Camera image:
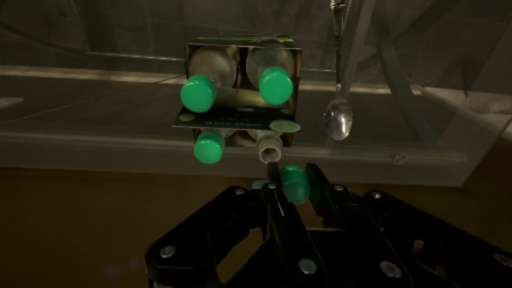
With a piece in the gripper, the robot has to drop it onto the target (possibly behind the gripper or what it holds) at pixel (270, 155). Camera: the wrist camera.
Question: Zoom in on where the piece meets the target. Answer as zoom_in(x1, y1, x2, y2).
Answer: zoom_in(210, 100, 310, 200)
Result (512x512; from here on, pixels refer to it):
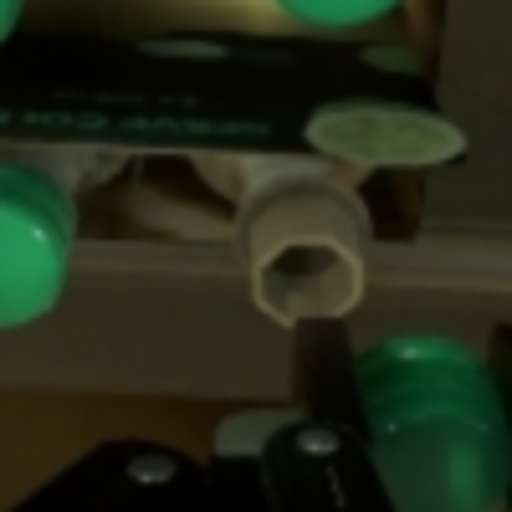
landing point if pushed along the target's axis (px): [383, 275]
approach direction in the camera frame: [-0.02, -0.54, 0.84]
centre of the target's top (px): [307, 283]
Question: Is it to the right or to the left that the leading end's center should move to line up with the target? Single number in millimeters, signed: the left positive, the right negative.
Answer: 13.3
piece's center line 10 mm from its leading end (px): [420, 446]
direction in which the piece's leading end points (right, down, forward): [-0.01, -0.55, 0.83]
